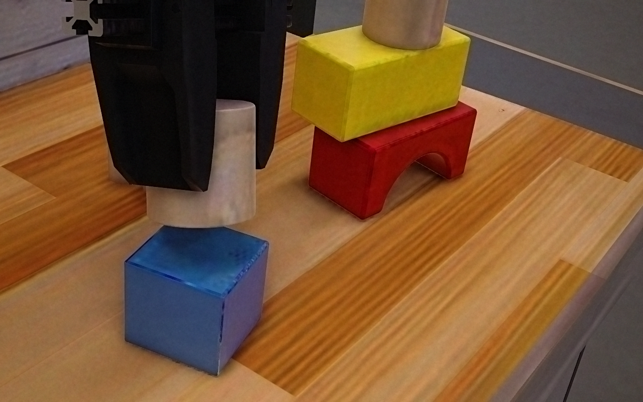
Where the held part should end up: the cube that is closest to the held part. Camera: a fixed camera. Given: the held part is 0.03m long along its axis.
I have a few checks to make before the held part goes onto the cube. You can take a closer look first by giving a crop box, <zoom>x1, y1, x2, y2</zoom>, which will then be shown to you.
<zoom>30, 110, 280, 360</zoom>
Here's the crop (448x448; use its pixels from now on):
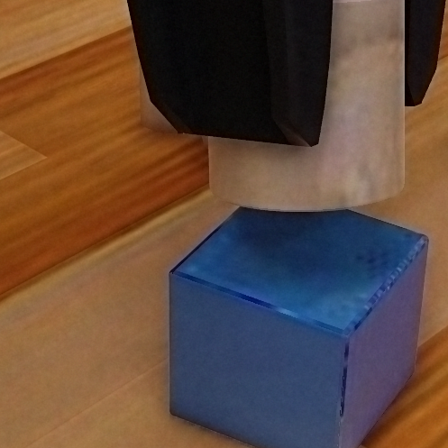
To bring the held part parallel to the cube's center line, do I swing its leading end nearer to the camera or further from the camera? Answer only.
further
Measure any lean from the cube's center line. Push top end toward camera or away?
toward
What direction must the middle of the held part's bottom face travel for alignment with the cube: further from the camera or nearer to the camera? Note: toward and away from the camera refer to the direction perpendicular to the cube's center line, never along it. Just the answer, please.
nearer
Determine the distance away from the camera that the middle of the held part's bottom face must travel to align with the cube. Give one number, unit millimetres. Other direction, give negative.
-2
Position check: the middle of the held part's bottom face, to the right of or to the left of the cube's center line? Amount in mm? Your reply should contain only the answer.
0 mm
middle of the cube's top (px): (303, 252)
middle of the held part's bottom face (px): (307, 189)
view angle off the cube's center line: 54 degrees
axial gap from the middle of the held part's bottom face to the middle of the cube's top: 10 mm
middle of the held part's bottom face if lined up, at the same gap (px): (305, 196)
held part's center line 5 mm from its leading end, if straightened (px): (309, 161)
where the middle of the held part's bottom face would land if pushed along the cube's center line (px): (305, 244)
